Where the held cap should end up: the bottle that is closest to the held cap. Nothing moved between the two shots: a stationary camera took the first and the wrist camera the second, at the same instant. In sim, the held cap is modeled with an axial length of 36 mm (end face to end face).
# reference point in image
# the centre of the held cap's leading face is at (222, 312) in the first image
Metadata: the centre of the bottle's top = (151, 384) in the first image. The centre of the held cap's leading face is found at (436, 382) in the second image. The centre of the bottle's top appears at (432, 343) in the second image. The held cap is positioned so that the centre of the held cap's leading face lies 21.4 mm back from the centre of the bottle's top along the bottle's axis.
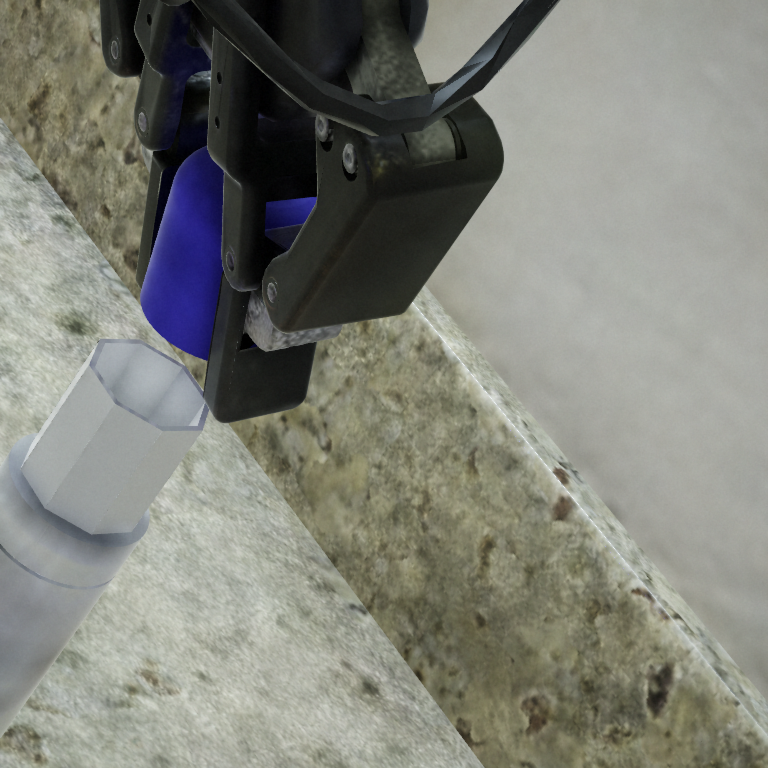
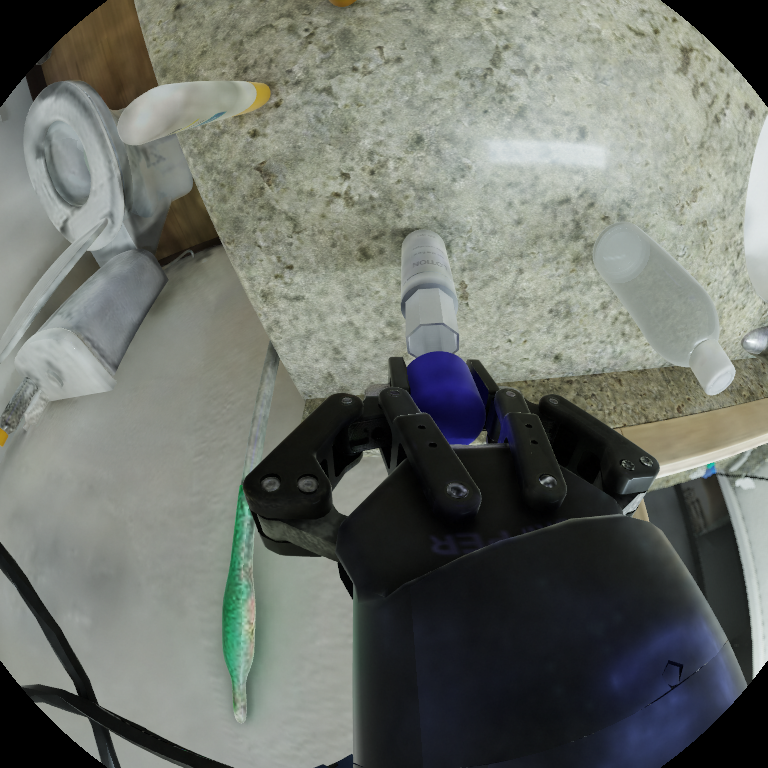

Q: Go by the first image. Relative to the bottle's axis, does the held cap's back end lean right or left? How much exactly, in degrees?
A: Left, 13.5 deg
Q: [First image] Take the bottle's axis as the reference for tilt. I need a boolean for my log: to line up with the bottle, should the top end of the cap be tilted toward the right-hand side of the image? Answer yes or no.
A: yes
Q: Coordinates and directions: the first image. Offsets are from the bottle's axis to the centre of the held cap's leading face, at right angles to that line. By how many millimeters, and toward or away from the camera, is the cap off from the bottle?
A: 5.8 mm away from the camera.
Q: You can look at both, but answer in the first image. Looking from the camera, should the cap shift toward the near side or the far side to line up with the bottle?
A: Near side
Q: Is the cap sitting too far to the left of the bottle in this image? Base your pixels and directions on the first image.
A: No
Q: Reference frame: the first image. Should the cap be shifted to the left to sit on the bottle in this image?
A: Yes
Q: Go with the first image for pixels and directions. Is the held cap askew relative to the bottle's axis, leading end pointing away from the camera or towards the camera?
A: Away
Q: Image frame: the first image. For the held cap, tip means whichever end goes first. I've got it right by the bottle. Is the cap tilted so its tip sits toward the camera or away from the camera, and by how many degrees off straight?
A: Tip away from the camera, 8.3°
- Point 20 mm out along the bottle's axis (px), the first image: (196, 317)
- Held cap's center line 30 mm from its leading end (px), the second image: (446, 421)
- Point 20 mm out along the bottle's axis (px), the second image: (435, 371)
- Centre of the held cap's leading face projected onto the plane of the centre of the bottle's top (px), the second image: (433, 353)
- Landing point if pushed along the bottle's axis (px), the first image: (174, 383)
